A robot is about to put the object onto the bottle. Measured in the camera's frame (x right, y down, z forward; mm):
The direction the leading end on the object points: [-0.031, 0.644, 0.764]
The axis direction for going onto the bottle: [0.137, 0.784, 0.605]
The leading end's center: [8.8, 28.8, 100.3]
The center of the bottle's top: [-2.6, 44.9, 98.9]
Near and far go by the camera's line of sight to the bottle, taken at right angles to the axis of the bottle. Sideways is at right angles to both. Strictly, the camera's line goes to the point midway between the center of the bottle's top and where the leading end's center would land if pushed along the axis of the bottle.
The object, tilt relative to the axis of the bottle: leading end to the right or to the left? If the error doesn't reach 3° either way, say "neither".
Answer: left
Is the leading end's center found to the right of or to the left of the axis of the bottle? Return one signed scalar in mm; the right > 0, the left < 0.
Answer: 15
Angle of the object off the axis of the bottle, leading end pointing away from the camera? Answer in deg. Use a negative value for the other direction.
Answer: 14
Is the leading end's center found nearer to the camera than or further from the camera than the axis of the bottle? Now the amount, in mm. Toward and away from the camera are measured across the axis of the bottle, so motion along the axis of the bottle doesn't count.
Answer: further, 9 mm
